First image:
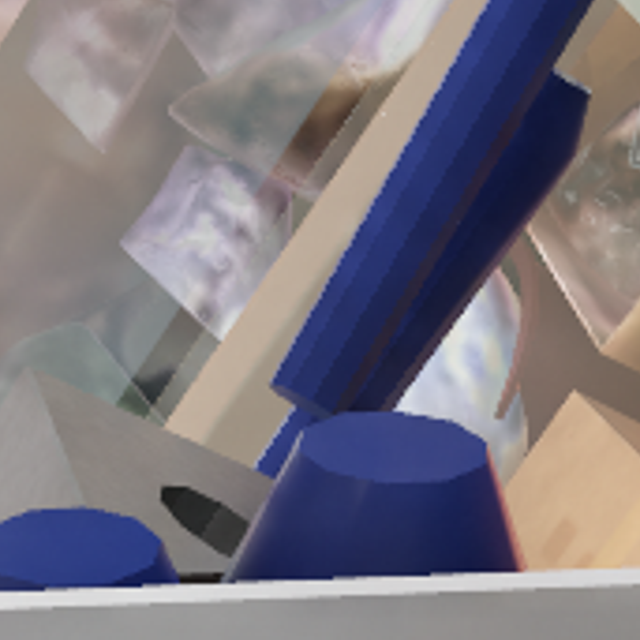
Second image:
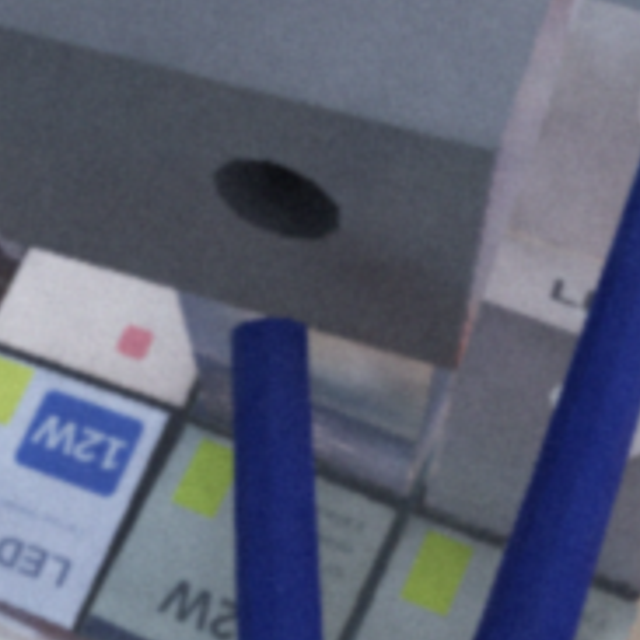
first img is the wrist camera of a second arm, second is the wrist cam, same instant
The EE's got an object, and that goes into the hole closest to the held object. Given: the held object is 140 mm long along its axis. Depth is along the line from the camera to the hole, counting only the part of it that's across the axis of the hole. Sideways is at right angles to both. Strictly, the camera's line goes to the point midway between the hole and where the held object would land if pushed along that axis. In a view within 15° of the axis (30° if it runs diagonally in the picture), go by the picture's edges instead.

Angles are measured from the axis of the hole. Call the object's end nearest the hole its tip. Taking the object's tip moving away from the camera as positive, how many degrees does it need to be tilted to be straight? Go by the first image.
22°
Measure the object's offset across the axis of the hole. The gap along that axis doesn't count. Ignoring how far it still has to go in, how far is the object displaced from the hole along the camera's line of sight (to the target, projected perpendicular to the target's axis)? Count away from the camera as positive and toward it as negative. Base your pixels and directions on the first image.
+4.5 mm
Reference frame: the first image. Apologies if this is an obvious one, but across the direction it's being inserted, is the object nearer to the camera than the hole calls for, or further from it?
further
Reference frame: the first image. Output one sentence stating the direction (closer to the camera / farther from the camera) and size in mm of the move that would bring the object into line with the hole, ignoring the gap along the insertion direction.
Move it 4.5 mm closer to the camera.
